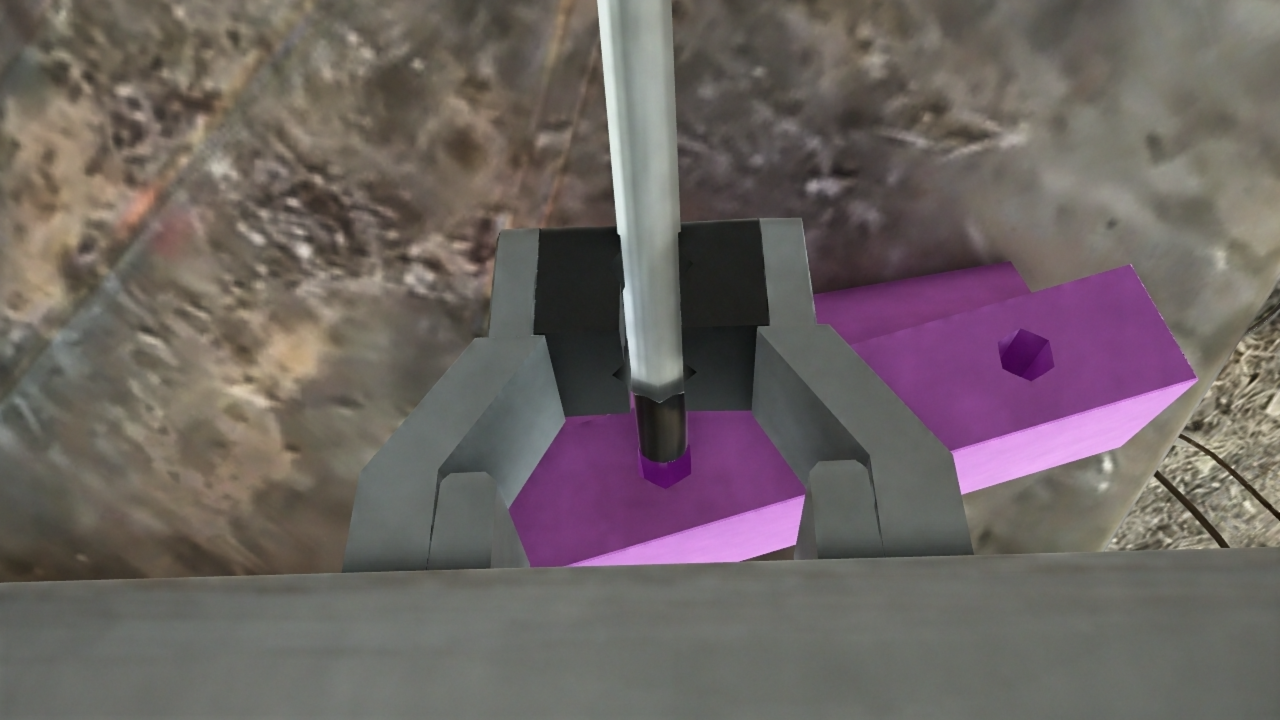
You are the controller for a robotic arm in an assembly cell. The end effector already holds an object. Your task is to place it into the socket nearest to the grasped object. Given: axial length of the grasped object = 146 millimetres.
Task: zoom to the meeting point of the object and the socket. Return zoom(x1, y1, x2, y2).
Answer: zoom(510, 270, 890, 650)
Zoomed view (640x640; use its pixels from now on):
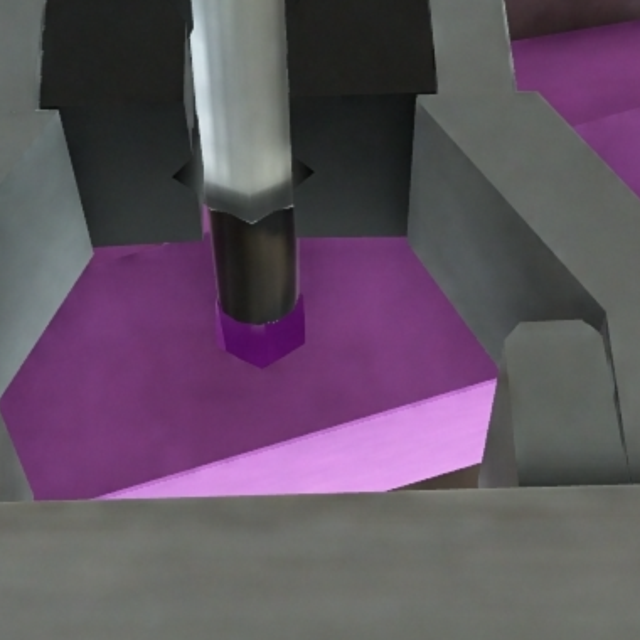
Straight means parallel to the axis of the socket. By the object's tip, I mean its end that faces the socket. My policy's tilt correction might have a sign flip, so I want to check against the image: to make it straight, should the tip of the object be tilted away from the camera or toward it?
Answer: The tip should be tilted away from the camera.
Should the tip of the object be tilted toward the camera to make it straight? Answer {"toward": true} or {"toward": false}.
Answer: {"toward": false}
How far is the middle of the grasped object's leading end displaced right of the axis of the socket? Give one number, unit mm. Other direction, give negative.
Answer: 0.0
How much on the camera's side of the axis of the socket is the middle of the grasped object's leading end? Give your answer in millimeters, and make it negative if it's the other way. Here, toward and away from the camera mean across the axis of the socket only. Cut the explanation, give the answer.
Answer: 7.6
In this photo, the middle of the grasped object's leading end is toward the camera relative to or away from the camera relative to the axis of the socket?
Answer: Toward
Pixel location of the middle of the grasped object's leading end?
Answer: [258, 305]
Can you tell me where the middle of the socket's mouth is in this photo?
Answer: [260, 320]
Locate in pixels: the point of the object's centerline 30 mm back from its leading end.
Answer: [239, 5]
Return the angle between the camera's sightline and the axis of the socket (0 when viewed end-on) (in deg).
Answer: 19°
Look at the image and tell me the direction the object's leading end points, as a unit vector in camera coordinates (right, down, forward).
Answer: [0.06, 0.78, 0.62]
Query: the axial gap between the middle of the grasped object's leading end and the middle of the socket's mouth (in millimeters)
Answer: 26.6 mm
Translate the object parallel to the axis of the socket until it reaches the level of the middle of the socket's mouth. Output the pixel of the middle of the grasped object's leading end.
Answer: [269, 393]
